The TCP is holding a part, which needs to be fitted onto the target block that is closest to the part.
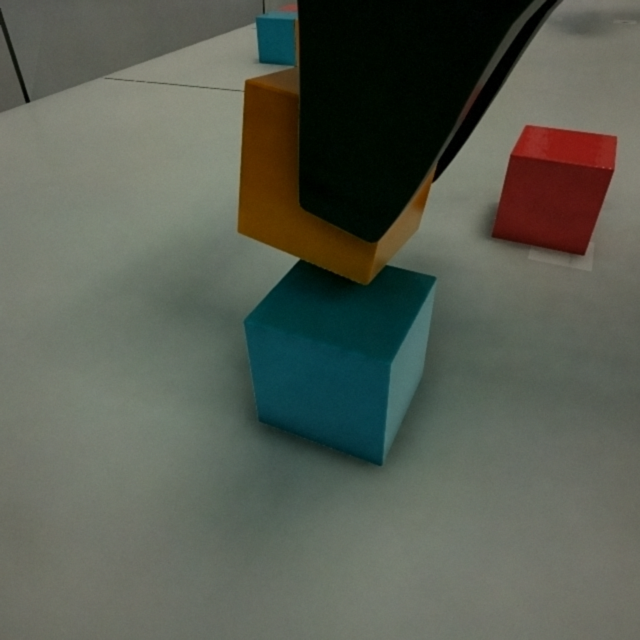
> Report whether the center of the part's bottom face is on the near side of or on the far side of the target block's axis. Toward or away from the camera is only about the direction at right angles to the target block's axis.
Far side
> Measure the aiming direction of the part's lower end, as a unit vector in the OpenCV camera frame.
[-0.14, 0.78, 0.60]
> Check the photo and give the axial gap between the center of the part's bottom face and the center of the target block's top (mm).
8.4
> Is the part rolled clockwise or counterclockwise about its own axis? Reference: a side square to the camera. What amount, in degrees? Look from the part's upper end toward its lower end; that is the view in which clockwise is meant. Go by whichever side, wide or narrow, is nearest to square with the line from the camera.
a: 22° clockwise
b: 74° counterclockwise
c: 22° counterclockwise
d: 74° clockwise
a
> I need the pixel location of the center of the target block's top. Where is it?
[344, 296]
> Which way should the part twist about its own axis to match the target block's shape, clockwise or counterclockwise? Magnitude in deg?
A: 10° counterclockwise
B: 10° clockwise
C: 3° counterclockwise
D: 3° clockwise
C
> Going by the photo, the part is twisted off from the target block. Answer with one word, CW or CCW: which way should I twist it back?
CCW
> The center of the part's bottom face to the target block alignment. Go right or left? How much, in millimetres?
3.6 mm right
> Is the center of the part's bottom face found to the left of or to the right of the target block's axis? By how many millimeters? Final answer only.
3.6 mm left
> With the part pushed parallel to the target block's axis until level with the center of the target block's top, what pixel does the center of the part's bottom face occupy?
[332, 256]
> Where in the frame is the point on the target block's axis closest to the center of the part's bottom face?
[345, 269]
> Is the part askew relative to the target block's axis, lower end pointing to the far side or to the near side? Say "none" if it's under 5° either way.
none
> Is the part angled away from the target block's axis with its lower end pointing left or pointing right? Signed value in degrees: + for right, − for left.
-9
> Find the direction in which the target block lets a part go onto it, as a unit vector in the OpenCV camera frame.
[0.02, 0.78, 0.62]
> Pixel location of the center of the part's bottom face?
[332, 231]
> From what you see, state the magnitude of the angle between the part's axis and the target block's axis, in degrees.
9
